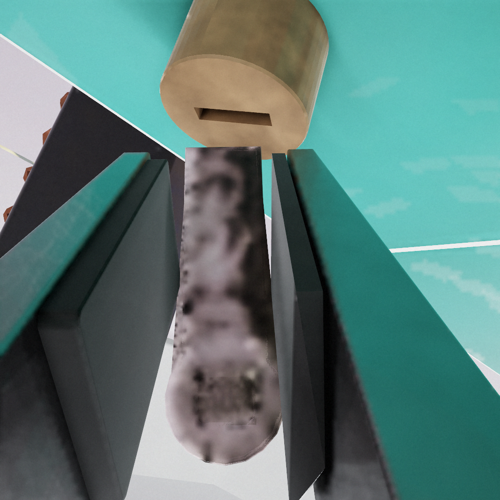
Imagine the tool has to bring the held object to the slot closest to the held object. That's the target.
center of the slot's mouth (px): (232, 116)
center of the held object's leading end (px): (223, 149)
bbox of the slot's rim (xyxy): [193, 107, 272, 126]
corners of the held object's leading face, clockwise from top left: (185, 146), (261, 145), (260, 152), (187, 154)
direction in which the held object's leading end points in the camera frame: [-0.02, -0.96, 0.27]
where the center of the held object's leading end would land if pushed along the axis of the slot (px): (234, 116)
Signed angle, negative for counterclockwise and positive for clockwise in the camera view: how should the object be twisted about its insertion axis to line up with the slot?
-13°
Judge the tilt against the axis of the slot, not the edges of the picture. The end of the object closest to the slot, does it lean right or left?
It leans left.
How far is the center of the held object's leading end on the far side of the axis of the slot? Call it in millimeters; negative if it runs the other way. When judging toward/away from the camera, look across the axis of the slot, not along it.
0
